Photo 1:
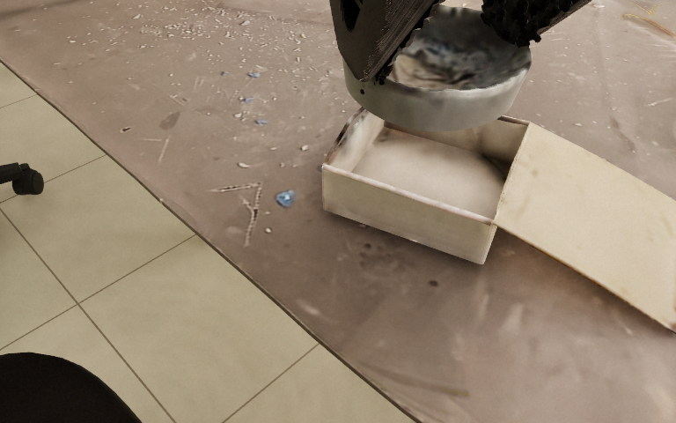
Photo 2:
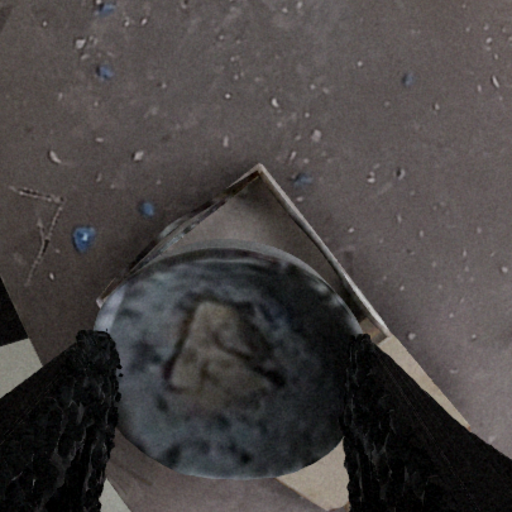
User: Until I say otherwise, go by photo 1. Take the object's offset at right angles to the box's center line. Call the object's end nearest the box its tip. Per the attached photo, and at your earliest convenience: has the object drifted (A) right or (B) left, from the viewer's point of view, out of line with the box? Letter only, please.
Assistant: B
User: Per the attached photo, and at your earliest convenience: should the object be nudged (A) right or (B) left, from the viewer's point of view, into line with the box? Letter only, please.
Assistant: A
